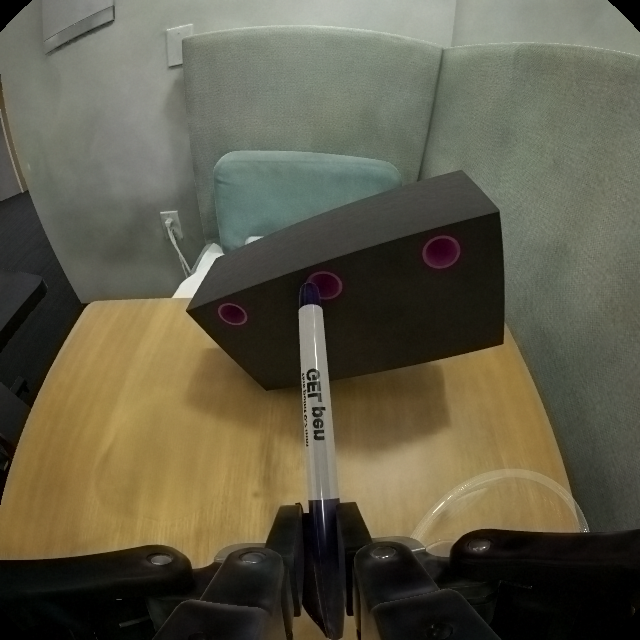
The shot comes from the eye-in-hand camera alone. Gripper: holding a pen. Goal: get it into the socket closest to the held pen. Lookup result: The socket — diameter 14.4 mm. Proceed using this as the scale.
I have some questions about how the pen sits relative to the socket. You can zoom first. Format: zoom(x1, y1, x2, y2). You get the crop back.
zoom(250, 250, 380, 380)
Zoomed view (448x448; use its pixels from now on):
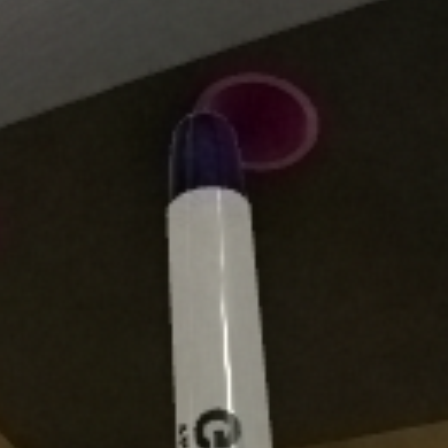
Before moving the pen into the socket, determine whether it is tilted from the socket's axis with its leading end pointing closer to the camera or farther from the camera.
Closer
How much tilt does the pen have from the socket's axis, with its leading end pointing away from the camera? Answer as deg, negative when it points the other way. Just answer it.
-10.0
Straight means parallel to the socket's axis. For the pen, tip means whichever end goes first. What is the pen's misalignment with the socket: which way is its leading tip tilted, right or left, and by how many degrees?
Left, 10.7 degrees
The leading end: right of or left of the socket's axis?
Left
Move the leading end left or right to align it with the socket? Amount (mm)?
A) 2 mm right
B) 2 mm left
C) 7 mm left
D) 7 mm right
D
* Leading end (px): (203, 122)
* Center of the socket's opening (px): (255, 123)
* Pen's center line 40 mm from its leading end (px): (219, 398)
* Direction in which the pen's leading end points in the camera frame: [-0.07, -0.84, 0.54]
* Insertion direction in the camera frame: [0.10, -0.72, 0.69]
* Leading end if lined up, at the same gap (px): (254, 132)
